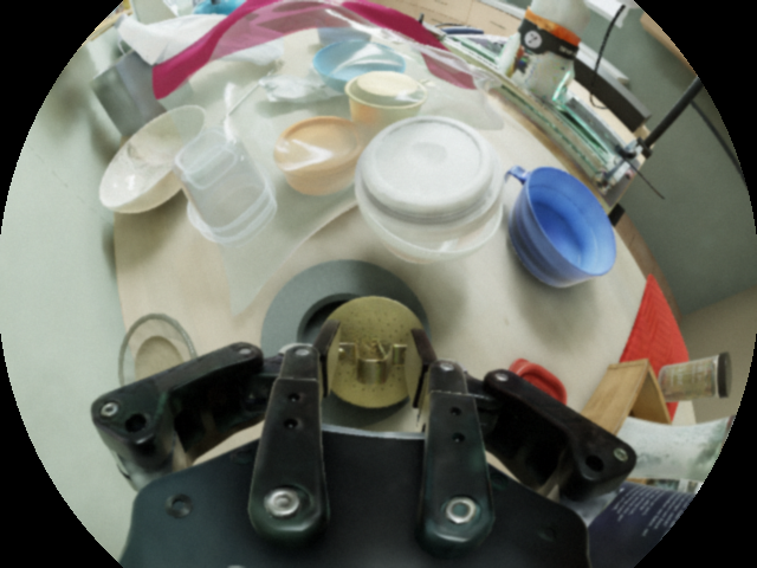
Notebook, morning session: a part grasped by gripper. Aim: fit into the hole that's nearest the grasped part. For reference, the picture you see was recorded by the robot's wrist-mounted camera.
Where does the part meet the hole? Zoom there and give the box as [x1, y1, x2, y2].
[270, 240, 520, 490]
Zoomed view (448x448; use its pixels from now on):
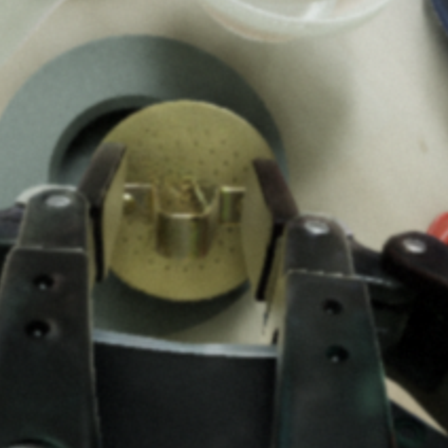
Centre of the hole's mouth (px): (134, 180)
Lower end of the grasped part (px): (184, 203)
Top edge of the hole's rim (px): (136, 94)
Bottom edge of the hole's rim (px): (132, 269)
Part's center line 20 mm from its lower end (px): (186, 217)
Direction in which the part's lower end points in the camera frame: [-0.04, 0.09, 0.99]
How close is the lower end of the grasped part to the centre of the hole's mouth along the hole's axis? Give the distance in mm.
Hard to tell when looking along the axis: roughly 13 to 30 mm. A look from the side would settle it.
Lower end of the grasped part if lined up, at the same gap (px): (129, 170)
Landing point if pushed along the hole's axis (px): (180, 208)
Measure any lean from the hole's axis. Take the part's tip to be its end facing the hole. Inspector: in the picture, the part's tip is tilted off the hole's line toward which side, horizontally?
Right
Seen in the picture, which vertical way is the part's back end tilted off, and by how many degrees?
Down, 14°
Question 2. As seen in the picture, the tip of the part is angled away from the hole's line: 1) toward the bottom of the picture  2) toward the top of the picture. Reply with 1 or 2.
2
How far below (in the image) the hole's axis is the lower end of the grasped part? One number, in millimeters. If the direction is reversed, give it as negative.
9
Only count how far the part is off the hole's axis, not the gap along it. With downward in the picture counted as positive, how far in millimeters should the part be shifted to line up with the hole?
-9 mm
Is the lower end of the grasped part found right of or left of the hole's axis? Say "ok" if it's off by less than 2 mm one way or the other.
Right
